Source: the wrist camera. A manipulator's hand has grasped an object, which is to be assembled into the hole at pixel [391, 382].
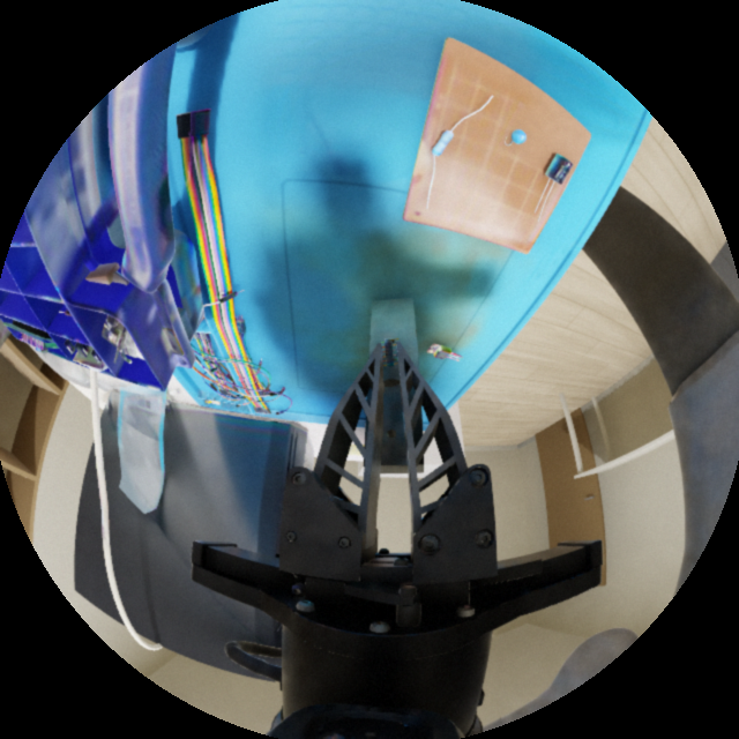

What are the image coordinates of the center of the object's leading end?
(391, 365)

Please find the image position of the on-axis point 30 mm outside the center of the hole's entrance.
(382, 342)

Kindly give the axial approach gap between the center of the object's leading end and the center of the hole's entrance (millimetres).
0.8 mm

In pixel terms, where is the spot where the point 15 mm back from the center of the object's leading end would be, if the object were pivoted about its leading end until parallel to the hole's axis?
(387, 346)

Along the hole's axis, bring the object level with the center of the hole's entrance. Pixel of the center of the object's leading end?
(391, 366)

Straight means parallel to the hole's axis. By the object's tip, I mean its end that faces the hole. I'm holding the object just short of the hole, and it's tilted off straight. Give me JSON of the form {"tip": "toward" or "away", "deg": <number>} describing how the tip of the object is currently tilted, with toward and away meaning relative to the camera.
{"tip": "toward", "deg": 7}

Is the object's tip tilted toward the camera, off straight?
Yes.

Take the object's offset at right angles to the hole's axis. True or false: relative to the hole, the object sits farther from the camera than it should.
True

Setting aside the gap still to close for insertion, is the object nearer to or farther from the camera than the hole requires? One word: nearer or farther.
farther
